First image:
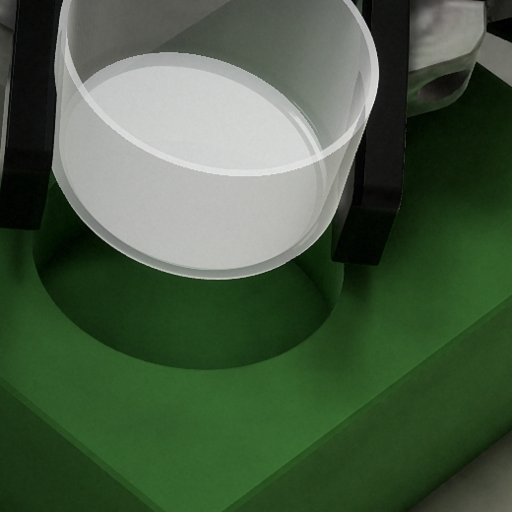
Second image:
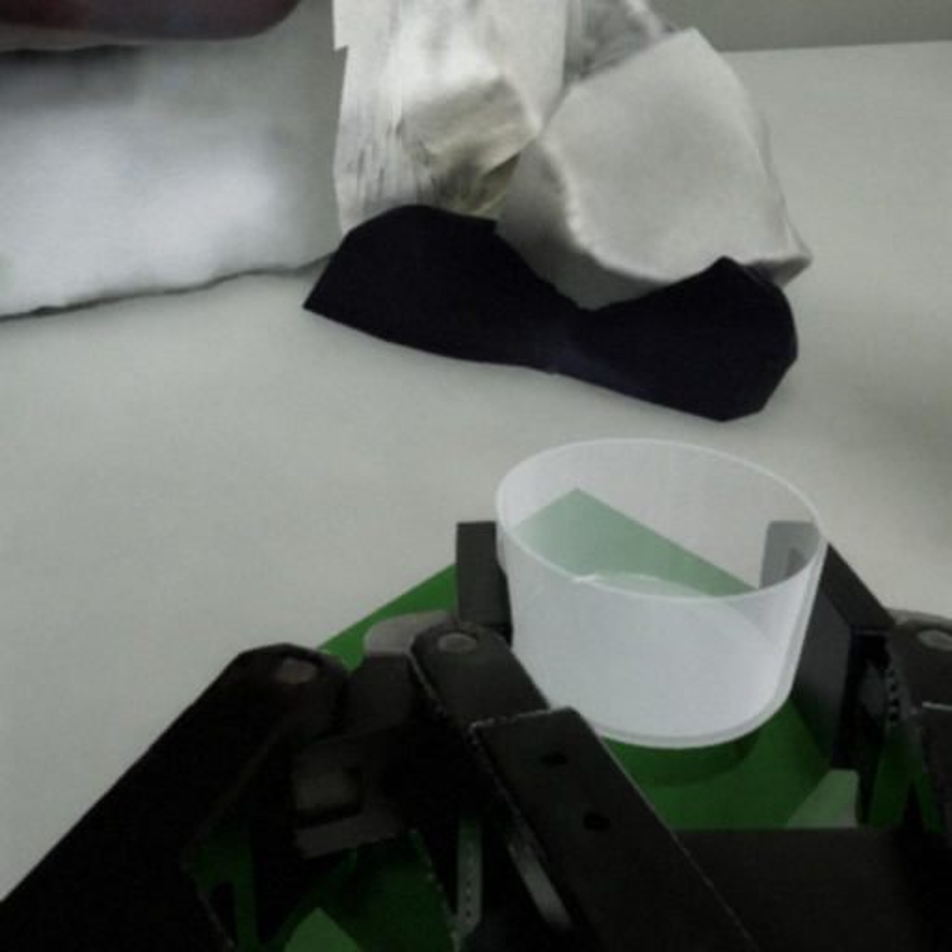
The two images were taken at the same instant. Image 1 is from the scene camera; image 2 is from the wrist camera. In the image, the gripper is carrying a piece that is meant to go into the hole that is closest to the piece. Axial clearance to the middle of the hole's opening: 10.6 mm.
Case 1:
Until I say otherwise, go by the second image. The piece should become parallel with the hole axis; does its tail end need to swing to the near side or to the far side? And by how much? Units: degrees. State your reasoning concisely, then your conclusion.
If it were straight, the piece would be seen about 48° from end-on
It's seen about 52° from end-on
Its tail end leans 52 - 48 = 4° to the far side, so its lower end points to the near side
Answer: near side, 4°

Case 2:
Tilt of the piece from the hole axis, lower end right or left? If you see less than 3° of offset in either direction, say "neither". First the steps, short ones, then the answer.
Lower end at (641, 657)
20 mm back along its center line: (653, 548)
If it were straight, that would be at (666, 556)
The difference has a component of 14.8 px left
At about 7.07 px/mm, that's 14.8 / 7.07 = 2.1 mm
Its tail end leans asin(2.1 / 20) = 6° that way, so its lower end points right
Answer: right

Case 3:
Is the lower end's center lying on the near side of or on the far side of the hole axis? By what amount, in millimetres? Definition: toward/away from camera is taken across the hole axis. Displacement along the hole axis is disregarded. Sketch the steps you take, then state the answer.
The second image: lower end at (641, 657), hole at (621, 673)
The first image: lower end at (191, 167), hole at (187, 251)
Let g be the gap along the axis, d the offset away from the second image's camera, and s the offset to the right in the second image
s ≈ 2.4 mm
In the second image it looks 3.2 mm out along the axis: 0.73 g + 0.69 d - 0.01 s = 3.2
In the first image it looks 12.3 mm out along the axis: 0.68 g - 0.71 d + 0.19 s = 12.3
Solving: g = 10.6 mm, d = -6.5 mm
Answer: near side, 6.5 mm

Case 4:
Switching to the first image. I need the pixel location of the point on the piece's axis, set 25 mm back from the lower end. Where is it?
(217, 58)

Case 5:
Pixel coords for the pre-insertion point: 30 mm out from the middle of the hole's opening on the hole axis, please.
(201, 107)

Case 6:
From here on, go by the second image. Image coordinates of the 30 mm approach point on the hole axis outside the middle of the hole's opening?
(655, 529)

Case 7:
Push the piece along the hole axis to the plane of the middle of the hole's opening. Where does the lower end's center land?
(629, 705)

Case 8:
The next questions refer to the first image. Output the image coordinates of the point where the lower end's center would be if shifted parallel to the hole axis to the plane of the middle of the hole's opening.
(187, 217)
